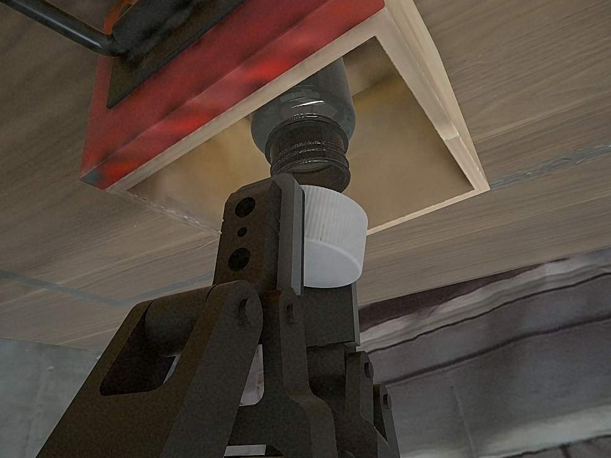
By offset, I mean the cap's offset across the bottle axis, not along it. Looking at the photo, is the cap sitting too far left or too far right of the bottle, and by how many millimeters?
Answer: Too far left, 1.0 mm

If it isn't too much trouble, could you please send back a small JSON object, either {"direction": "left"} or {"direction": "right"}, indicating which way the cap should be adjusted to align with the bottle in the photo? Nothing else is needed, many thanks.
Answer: {"direction": "right"}

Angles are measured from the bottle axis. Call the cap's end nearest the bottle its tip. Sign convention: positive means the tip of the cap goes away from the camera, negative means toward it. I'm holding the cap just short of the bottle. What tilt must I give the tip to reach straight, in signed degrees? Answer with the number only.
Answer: -3.7

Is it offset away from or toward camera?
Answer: Toward

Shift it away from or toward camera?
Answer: Away

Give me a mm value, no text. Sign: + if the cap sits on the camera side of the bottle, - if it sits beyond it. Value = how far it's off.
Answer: 20.0

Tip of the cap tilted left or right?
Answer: Right
